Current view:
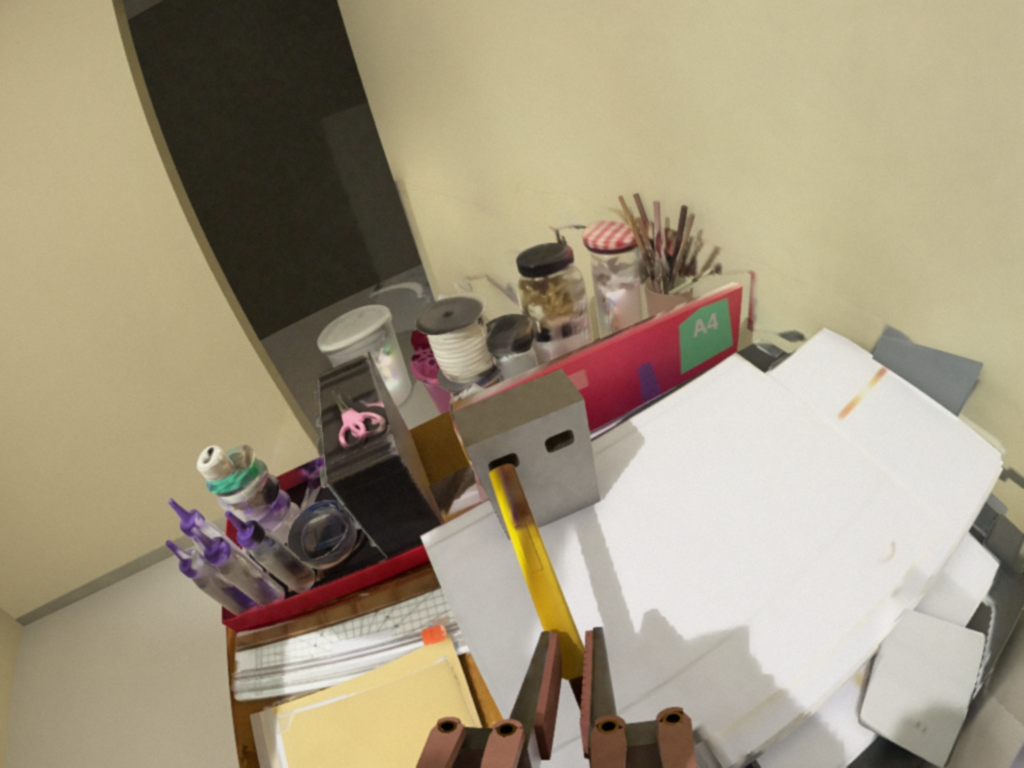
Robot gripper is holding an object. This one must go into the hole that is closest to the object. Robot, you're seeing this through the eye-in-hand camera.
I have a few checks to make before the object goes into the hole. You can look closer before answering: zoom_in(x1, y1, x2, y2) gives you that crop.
zoom_in(440, 410, 590, 560)
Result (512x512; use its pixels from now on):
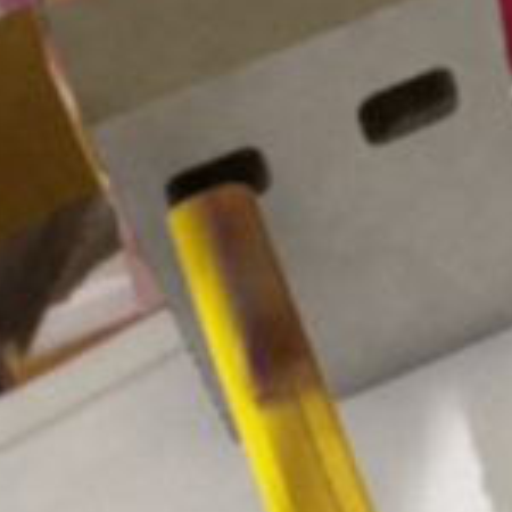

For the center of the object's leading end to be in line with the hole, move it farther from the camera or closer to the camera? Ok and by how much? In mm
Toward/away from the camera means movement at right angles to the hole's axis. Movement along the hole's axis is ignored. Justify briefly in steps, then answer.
Leading end at (208, 198), hole at (218, 185)
Gap along the axis ≈ 9.4 mm
Pushed straight in, it lands at (191, 157)
Its miss has a component of 36.1 px closer to the camera
Scale that way ≈ 4.32 px/mm
Offset = 36.1 / 4.32 = 8.4 mm
Final answer: Farther, 8.4 mm

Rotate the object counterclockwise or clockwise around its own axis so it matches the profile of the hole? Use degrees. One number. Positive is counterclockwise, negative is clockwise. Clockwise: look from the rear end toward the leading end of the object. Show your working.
Across its leading end, its midline runs from (169, 214) to (246, 182)
Matched to the hole, that would run from (168, 212) to (247, 183)
So it's rolled about 5° counterclockwise
Final answer: -5

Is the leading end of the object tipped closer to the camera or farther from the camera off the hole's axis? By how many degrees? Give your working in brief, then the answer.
If it were straight, the object would be seen about 47° from end-on
It's seen about 62° from end-on
Its rear end leans 62 - 47 = 15° farther from the camera, so its leading end points closer to the camera
Final answer: Closer, 15°
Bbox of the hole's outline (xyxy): [158, 141, 276, 228]
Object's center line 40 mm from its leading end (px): (291, 430)
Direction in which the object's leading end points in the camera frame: [-0.31, -0.72, 0.62]
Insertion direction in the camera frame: [-0.30, -0.54, 0.79]
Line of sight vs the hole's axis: 47°
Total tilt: 14°
